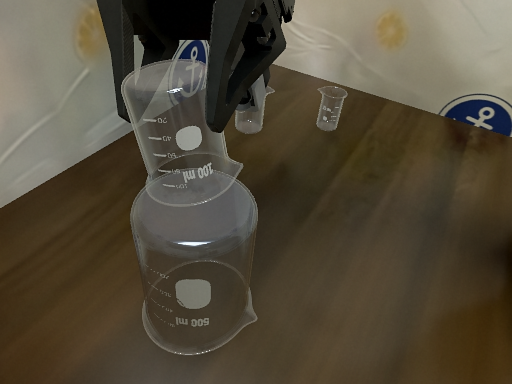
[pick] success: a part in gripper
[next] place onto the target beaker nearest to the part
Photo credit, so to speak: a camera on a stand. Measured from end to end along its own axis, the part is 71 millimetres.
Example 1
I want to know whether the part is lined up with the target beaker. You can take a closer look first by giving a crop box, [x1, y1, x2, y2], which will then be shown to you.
[30, 80, 320, 370]
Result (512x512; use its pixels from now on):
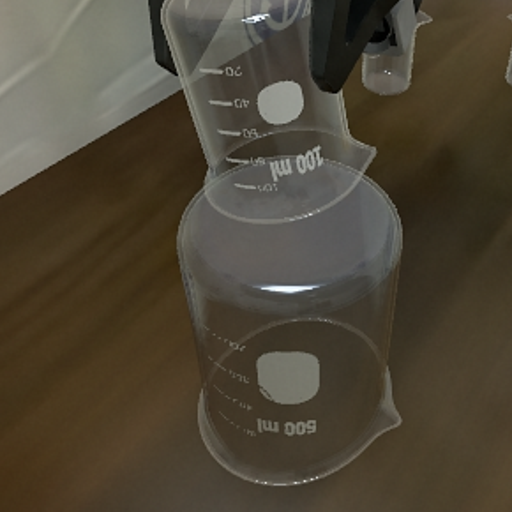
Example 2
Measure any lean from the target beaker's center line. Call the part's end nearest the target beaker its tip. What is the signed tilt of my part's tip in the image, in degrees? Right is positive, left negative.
9°
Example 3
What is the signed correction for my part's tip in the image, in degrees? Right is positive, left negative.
-9°
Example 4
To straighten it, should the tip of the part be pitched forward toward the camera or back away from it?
The tip should be pitched back away from the camera.
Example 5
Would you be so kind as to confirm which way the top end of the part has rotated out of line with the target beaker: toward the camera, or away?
Away
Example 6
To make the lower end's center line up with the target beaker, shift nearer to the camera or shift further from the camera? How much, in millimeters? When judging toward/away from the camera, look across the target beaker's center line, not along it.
nearer, 4.5 mm
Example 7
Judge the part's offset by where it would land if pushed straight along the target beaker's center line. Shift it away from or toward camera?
Toward
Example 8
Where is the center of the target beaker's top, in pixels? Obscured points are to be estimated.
[291, 214]
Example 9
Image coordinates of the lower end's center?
[291, 171]
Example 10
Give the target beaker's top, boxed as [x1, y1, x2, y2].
[189, 153, 390, 290]
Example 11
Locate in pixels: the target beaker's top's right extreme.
[390, 211]
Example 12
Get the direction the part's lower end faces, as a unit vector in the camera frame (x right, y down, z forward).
[0.09, 0.78, 0.62]
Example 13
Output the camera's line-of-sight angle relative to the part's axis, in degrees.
55 deg
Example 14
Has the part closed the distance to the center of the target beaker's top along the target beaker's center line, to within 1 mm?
no
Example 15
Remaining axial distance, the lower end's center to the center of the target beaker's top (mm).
17.9 mm
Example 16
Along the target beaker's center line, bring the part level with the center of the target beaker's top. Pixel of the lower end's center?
[292, 206]
